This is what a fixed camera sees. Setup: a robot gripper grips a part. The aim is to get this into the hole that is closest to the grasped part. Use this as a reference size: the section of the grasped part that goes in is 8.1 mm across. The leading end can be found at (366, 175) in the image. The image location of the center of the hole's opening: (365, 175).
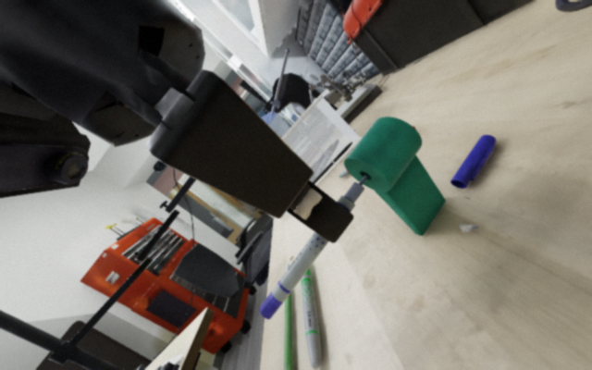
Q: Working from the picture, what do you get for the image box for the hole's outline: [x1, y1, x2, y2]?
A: [359, 171, 371, 180]
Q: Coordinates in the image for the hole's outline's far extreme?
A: (364, 177)
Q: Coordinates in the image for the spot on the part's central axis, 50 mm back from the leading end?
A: (322, 236)
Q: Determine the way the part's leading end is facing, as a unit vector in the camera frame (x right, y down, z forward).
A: [0.60, -0.80, 0.01]
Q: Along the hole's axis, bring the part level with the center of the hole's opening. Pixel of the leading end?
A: (366, 175)
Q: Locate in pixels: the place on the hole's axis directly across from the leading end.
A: (365, 175)
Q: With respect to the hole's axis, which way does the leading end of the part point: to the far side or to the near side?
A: Near side
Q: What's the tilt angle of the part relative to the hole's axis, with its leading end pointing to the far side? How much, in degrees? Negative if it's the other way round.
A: -7.6
